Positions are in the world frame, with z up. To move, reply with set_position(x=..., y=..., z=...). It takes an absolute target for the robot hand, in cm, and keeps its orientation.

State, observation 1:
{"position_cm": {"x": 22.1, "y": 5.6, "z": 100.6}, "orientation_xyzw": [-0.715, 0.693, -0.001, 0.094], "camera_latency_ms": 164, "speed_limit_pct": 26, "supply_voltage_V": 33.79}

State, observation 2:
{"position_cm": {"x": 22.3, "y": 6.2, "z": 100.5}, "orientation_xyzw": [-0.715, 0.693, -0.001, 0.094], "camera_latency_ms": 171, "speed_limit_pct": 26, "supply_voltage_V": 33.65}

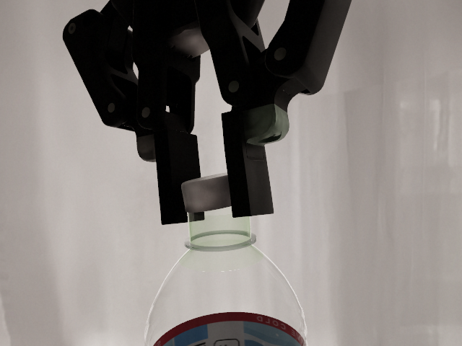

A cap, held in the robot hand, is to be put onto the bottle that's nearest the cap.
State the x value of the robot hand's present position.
22.3
